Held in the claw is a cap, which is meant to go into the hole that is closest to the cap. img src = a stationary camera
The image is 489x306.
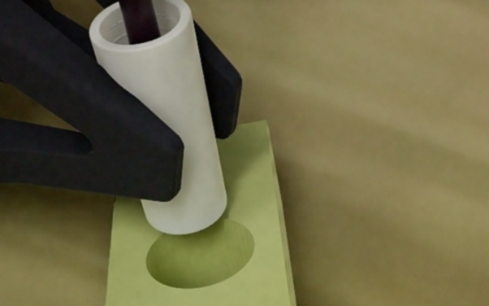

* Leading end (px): x=186, y=206
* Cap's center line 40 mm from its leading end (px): x=140, y=24
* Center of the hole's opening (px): x=199, y=251
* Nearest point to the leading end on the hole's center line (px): x=197, y=240
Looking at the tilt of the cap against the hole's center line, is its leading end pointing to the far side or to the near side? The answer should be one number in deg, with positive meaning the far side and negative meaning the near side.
6
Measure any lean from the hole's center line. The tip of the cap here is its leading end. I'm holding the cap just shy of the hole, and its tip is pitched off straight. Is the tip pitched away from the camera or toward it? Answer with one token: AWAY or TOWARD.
AWAY
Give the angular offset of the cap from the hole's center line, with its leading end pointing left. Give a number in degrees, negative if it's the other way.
0
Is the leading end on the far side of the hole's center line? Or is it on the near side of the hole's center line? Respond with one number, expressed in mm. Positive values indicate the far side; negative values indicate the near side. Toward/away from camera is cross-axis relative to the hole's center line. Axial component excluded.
11.1
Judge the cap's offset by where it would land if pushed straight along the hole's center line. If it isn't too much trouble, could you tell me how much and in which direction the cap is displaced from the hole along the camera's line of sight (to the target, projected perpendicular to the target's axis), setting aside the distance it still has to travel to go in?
11.1 mm away from the camera
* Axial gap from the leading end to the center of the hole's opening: 2.8 mm
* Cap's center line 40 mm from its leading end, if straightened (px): x=137, y=13
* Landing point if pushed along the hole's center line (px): x=189, y=218
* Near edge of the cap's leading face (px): x=193, y=233
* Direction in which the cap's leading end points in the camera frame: [0.16, 0.70, 0.69]
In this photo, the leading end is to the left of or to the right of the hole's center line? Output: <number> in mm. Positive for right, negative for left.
-0.4
